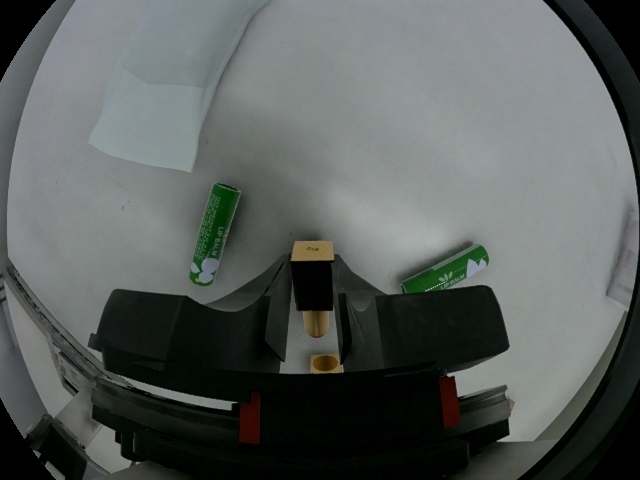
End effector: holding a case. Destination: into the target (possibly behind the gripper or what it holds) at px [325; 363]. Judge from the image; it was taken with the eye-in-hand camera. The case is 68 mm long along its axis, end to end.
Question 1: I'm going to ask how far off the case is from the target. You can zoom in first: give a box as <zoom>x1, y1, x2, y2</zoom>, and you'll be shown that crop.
<zoom>200, 210, 390, 400</zoom>
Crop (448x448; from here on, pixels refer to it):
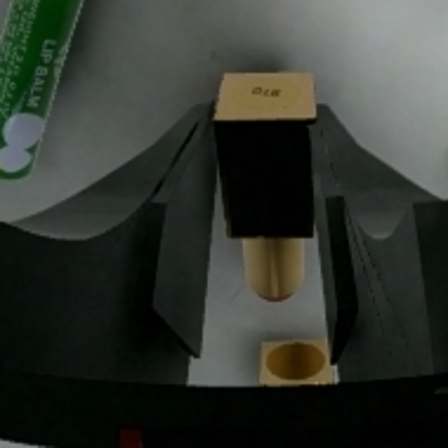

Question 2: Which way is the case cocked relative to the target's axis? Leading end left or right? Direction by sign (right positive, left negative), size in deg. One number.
-0.7

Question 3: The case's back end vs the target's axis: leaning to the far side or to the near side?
near side

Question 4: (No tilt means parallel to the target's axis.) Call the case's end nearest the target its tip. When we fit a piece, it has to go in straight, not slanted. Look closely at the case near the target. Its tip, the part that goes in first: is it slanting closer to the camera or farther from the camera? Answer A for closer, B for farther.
B

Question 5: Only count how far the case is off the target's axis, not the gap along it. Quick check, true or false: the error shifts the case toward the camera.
False

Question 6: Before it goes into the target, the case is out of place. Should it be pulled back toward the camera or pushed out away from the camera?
Pulled back

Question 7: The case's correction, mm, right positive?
5.0 mm
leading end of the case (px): (275, 288)
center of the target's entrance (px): (295, 360)
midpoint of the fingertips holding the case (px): (267, 97)
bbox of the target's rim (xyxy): [265, 342, 325, 380]
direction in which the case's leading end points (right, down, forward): [0.03, 0.89, 0.45]
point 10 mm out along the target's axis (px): (294, 337)
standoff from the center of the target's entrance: 0.0273 m
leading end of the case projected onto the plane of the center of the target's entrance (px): (279, 355)
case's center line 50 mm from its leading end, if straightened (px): (266, 133)
